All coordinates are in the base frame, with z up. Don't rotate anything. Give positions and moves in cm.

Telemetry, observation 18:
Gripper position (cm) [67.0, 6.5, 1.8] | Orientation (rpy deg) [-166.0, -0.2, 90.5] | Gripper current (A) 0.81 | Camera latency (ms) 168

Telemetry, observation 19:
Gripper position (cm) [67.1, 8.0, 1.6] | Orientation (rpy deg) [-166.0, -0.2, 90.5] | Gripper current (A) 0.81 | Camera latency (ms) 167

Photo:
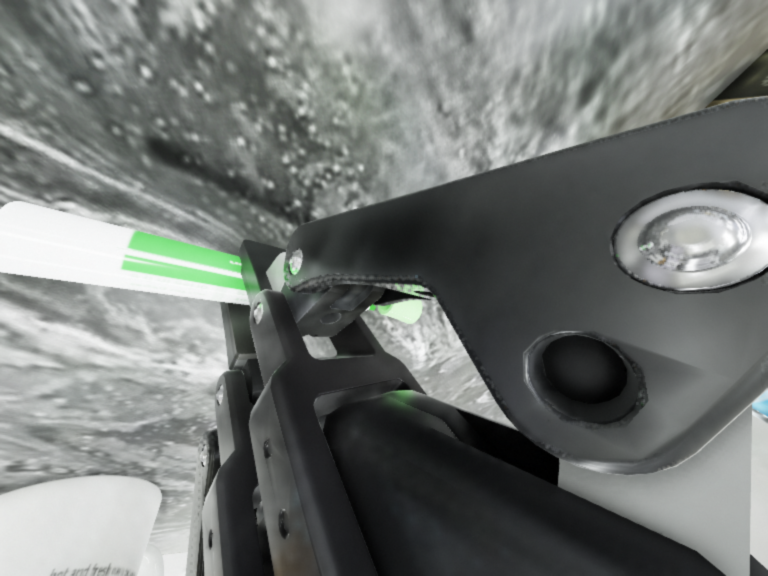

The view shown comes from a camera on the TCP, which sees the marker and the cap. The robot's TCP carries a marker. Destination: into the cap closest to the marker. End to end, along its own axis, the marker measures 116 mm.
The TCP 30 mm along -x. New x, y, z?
[64.1, 8.0, 1.6]
